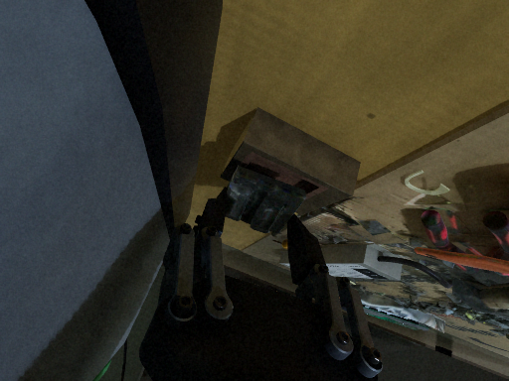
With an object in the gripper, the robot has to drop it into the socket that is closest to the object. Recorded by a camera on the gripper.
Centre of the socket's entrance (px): (277, 180)
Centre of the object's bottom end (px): (259, 196)
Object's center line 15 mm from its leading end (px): (258, 210)
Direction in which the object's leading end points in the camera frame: [0.05, -0.63, 0.78]
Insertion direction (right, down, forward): [0.33, -0.87, 0.37]
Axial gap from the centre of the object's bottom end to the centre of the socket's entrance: 20 mm
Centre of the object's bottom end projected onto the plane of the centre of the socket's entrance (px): (268, 174)

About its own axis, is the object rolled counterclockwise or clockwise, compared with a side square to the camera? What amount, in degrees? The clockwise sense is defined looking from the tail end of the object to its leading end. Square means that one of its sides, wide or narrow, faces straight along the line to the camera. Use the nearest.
Clockwise, 22 deg

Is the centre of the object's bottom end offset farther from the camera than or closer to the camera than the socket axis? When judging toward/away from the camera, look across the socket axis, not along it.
Closer

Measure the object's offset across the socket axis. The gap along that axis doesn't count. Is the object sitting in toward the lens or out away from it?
in

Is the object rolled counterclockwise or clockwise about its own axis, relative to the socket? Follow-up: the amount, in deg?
Counterclockwise, 1 deg

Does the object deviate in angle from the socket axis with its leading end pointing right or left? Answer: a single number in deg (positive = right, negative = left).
-11

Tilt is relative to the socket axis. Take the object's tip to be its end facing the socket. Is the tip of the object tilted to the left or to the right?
The tip is tilted to the left.

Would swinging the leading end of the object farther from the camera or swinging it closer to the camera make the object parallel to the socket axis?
Closer

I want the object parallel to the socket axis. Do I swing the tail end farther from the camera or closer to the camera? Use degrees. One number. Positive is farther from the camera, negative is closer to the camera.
30
